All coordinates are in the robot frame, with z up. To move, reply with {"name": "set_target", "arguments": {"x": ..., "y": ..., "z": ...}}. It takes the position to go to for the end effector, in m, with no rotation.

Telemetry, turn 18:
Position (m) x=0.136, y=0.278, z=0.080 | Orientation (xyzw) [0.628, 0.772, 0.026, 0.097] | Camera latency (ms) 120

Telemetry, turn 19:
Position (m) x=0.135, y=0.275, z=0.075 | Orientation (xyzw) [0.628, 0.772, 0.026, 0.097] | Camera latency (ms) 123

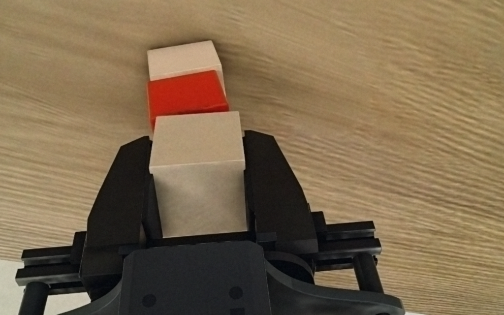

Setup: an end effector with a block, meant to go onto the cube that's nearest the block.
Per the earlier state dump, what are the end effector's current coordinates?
x=0.135, y=0.275, z=0.075

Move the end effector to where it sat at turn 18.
{"name": "set_target", "arguments": {"x": 0.136, "y": 0.278, "z": 0.080}}

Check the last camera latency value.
123 ms

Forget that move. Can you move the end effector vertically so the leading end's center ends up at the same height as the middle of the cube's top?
{"name": "set_target", "arguments": {"x": 0.135, "y": 0.275, "z": 0.069}}
